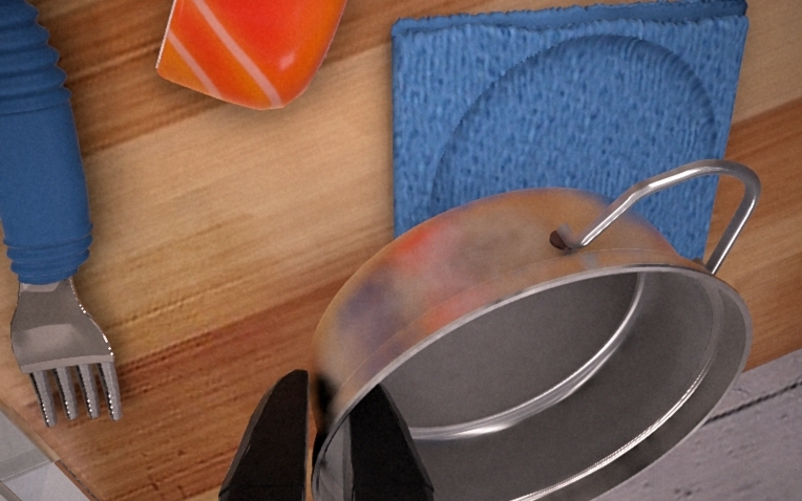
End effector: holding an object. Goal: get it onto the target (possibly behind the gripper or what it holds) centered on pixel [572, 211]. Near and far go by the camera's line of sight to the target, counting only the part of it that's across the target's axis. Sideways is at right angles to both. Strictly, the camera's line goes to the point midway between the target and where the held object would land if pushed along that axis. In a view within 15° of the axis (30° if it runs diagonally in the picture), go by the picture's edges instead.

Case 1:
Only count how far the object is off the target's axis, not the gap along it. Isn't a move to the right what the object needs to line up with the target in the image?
Yes

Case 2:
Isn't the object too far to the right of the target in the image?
No

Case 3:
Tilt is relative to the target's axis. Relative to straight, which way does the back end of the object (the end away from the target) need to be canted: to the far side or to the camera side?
Camera side
